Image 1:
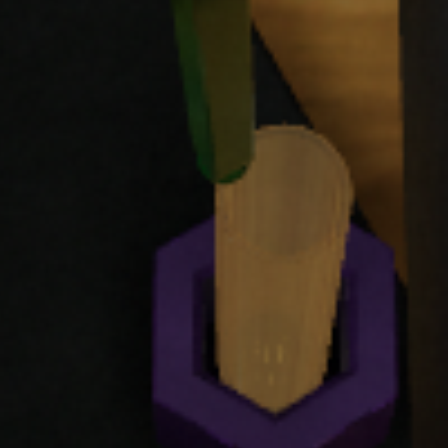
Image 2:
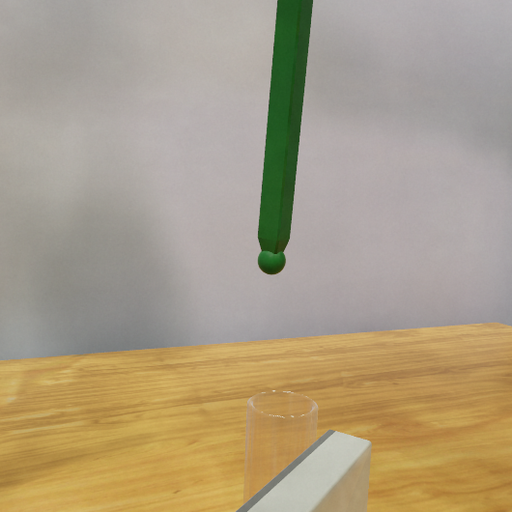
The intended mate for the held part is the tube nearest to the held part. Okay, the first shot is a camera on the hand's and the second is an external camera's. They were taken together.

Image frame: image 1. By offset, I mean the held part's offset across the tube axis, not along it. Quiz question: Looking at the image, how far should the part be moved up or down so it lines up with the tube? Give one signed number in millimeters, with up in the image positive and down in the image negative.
+3 mm
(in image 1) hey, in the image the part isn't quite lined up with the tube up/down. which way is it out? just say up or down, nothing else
down
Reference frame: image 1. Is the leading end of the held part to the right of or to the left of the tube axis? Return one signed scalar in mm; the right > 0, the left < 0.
-5
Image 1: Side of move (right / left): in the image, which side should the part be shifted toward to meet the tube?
Right
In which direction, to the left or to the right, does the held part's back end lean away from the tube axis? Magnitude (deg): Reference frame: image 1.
Left, 1 degree
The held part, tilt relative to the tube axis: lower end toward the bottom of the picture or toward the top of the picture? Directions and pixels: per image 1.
Up
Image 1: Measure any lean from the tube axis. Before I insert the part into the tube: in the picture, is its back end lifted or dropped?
Dropped
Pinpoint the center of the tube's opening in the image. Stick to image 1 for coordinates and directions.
(283, 193)
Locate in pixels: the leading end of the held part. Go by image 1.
(224, 159)
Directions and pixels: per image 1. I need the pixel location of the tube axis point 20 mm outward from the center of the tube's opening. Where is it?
(288, 133)
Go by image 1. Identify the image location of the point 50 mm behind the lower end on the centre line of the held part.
(214, 52)
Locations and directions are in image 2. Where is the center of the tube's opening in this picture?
(282, 402)
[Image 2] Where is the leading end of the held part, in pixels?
(270, 274)
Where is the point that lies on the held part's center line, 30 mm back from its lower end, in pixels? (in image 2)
(288, 79)
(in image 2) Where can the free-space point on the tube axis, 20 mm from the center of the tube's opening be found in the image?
(288, 291)
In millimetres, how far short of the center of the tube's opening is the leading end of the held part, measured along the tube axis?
24 mm
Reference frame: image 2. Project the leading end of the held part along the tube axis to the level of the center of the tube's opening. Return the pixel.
(263, 414)
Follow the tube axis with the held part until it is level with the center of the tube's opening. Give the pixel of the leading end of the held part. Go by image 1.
(223, 228)
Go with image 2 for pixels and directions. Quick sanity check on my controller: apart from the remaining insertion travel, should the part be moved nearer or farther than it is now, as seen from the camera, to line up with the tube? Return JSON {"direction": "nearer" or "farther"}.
{"direction": "farther"}
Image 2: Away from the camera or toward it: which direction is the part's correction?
Away from the camera.
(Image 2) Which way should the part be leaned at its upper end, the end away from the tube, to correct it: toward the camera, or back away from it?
Back away from it
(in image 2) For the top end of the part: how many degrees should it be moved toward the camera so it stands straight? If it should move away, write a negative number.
-6°
